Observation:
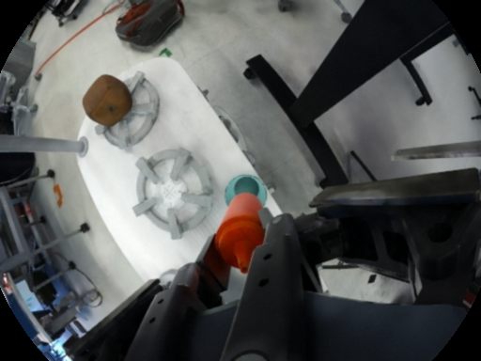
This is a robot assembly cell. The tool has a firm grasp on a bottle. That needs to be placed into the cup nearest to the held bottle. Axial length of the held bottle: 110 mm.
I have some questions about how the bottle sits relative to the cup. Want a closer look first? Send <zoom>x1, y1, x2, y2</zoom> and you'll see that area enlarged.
<zoom>170, 150, 290, 270</zoom>
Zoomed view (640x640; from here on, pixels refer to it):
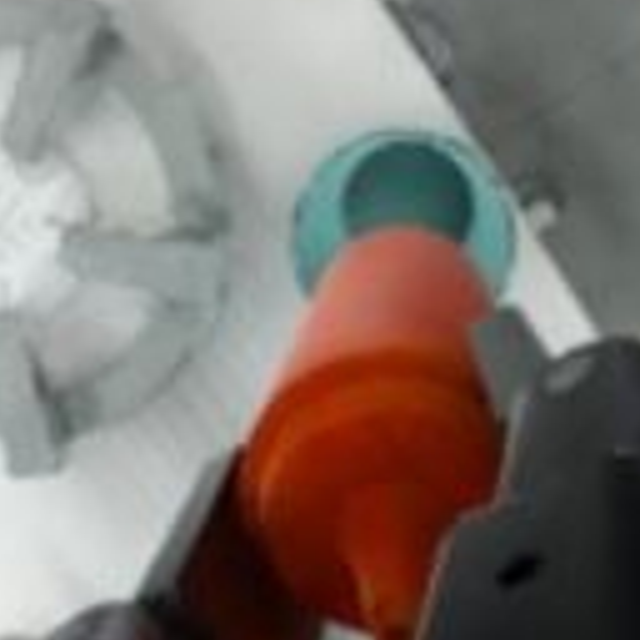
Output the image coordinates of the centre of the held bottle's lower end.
(403, 313)
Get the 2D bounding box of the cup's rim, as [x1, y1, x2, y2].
[295, 135, 511, 350]
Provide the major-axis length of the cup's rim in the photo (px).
216
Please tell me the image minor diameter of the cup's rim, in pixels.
213
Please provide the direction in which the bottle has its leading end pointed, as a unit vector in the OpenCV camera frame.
[0.04, -0.09, 1.00]
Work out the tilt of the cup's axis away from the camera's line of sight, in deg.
8.9
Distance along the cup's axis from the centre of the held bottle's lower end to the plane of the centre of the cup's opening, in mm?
Unclear when looking along the axis: about 8 to 29 mm. A look from the side would settle it.
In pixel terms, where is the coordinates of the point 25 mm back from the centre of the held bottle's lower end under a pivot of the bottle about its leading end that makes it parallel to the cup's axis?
(400, 346)
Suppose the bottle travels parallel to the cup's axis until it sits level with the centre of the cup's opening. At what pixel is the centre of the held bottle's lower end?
(404, 296)
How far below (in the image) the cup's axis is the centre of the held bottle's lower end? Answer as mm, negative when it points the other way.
11.0
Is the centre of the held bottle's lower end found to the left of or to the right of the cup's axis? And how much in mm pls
0.4 mm right
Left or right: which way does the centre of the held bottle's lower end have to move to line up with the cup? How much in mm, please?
0.4 mm left
